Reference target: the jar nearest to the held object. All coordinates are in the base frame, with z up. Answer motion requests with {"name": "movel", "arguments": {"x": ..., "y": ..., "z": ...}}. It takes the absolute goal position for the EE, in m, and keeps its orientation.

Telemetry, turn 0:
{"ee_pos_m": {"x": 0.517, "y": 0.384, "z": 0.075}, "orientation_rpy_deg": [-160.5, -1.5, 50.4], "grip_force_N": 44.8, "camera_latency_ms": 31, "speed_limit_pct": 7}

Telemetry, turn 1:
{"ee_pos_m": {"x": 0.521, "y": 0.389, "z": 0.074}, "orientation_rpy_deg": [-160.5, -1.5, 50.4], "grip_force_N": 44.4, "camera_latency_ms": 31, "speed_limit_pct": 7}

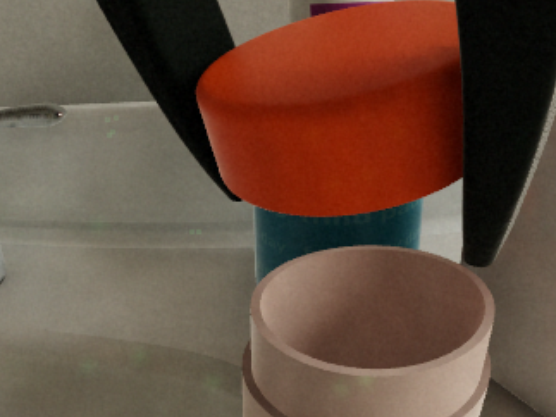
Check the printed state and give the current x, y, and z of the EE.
{"x": 0.521, "y": 0.389, "z": 0.074}

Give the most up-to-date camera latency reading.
31 ms
